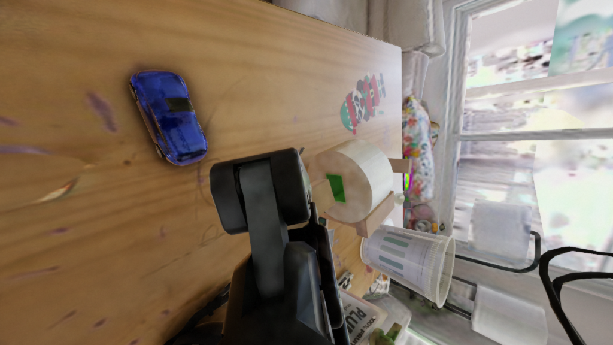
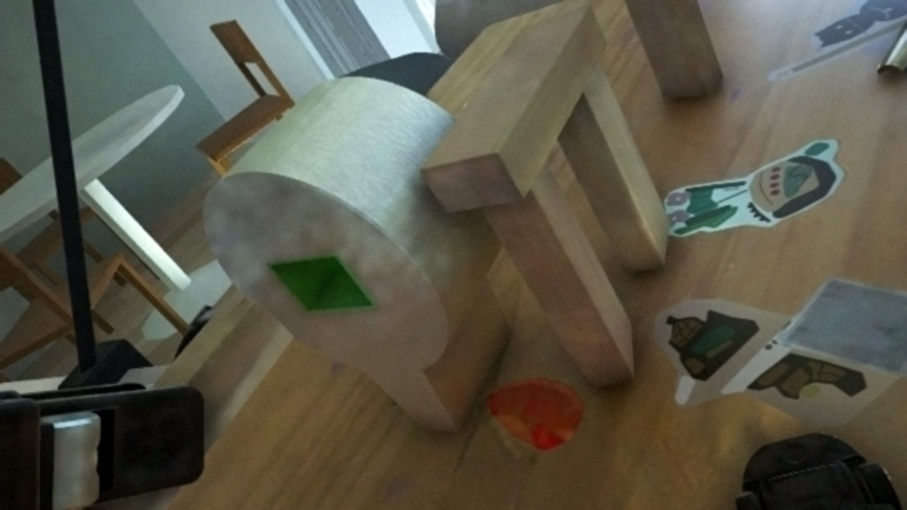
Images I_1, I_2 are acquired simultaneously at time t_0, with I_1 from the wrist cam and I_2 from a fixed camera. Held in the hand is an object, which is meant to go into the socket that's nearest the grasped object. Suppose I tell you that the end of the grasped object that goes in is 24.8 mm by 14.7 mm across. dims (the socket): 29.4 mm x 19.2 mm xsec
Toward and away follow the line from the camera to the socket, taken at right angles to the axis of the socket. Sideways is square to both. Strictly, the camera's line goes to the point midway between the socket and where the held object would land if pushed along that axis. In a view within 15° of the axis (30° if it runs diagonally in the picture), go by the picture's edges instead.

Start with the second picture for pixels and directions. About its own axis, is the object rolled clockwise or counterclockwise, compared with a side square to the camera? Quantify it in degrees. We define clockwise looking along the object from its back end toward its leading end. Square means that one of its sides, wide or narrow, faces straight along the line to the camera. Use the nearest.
Clockwise, 17°

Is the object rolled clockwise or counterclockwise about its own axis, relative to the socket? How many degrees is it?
Counterclockwise, 8°

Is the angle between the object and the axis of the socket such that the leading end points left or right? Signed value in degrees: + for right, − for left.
0

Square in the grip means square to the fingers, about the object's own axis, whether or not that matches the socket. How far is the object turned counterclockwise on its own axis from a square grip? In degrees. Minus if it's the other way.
+8

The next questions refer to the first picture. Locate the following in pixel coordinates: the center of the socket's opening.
(335, 188)

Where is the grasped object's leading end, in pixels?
(326, 191)

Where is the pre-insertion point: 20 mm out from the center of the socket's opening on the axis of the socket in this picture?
(323, 196)

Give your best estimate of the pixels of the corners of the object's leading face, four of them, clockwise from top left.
(317, 179), (328, 178), (336, 203), (324, 202)

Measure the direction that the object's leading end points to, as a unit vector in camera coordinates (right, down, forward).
[0.68, -0.35, 0.64]

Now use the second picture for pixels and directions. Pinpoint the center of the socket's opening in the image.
(320, 285)

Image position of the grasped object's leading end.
(254, 324)

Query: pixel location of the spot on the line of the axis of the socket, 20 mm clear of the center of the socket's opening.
(281, 336)

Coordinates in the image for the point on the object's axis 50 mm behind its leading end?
(127, 482)

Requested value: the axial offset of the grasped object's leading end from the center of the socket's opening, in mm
20 mm

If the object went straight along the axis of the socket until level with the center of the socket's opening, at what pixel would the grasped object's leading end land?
(294, 273)

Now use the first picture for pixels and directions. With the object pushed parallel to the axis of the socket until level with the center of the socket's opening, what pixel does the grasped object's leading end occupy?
(339, 183)
